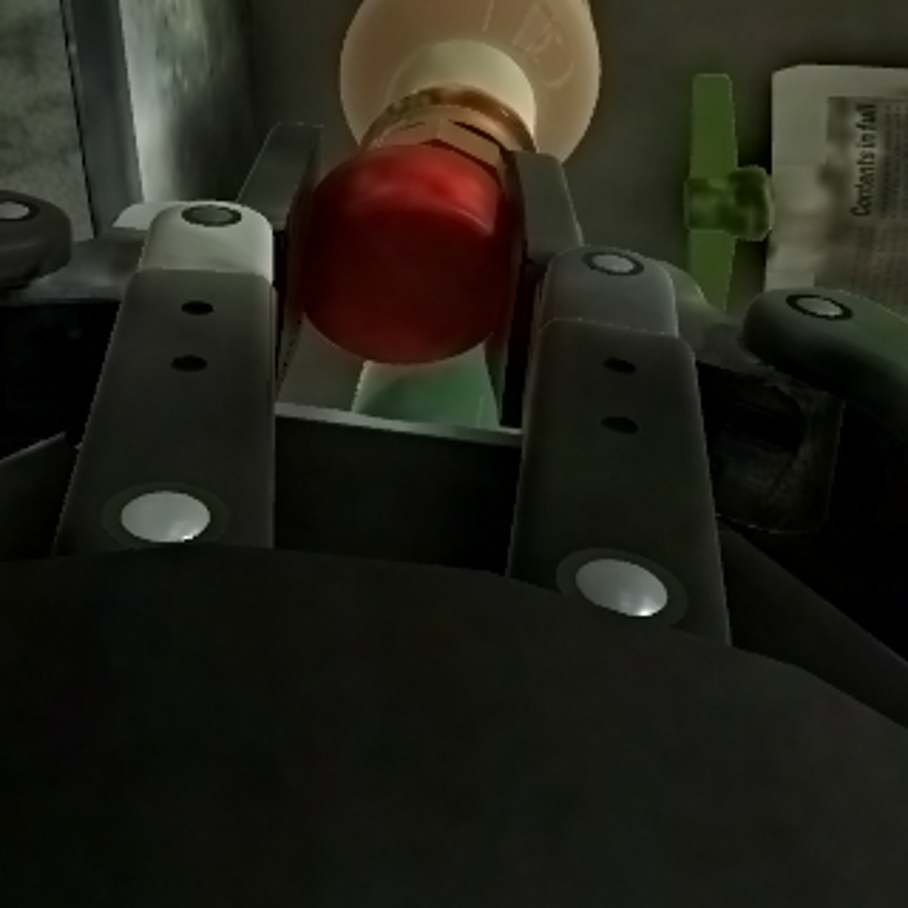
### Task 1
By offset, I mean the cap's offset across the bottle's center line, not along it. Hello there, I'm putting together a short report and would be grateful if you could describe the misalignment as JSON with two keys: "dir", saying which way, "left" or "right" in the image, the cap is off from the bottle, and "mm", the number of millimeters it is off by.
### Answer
{"dir": "left", "mm": 2.6}

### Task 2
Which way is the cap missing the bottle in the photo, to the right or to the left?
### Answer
It's missing it to the left.

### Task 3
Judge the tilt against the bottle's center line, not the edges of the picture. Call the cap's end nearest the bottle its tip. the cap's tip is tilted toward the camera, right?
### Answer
yes

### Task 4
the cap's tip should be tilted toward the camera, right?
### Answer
no

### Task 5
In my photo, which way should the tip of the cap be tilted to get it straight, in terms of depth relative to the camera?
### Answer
Away from the camera
